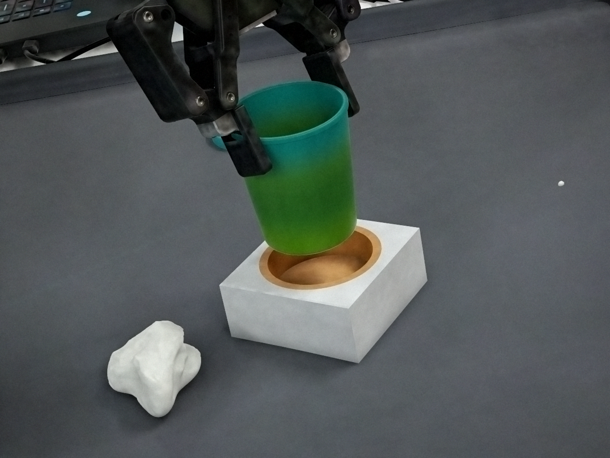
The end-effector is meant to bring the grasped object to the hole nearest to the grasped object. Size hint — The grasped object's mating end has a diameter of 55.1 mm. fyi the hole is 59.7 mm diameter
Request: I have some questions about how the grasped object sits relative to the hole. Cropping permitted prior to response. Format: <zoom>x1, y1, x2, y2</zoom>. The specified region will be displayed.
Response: <zoom>190, 30, 450, 290</zoom>
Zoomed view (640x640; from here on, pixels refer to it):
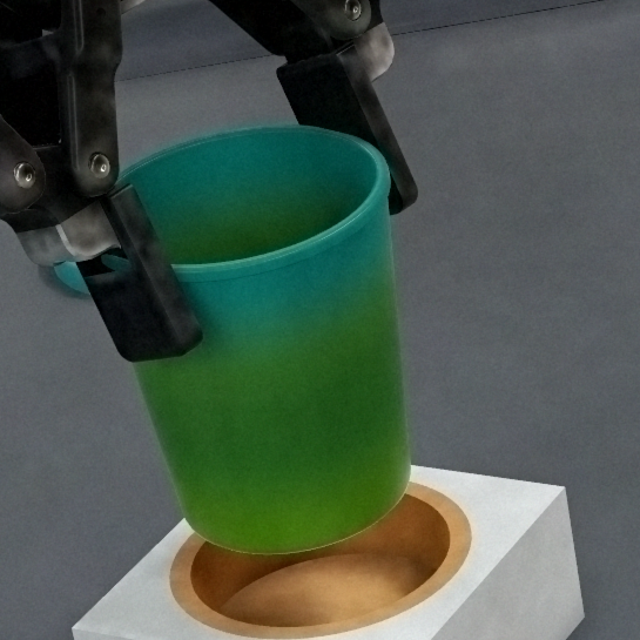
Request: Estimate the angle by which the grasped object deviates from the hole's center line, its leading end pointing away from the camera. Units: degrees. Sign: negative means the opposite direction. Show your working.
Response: If it were straight, the grasped object would be seen about 60° from end-on
It's seen about 59° from end-on
Its rear end leans 60 - 59 = 1° towards the camera, so its leading end points away from the camera
So: 1
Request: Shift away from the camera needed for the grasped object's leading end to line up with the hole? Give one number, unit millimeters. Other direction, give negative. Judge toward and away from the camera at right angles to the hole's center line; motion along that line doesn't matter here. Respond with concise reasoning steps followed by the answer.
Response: Leading end at (297, 495), hole at (319, 554)
Gap along the axis ≈ 15.9 mm
Pushed straight in, it lands at (309, 554)
Its miss has a component of 1.7 px away from the camera
Scale that way ≈ 2.24 px/mm
Offset = 1.7 / 2.24 = 0.8 mm
So: -0.8
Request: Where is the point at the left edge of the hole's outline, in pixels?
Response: (190, 579)
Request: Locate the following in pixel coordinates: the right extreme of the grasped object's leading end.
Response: (410, 472)
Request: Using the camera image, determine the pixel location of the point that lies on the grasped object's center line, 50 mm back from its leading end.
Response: (257, 301)
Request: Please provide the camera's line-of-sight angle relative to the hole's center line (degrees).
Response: 59°
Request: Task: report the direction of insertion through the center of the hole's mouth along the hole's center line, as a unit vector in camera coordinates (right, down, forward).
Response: [0.17, 0.85, 0.49]
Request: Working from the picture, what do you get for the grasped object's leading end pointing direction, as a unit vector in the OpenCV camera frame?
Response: [0.18, 0.84, 0.51]
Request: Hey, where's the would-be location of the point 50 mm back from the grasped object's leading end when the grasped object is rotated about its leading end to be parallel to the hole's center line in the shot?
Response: (259, 299)
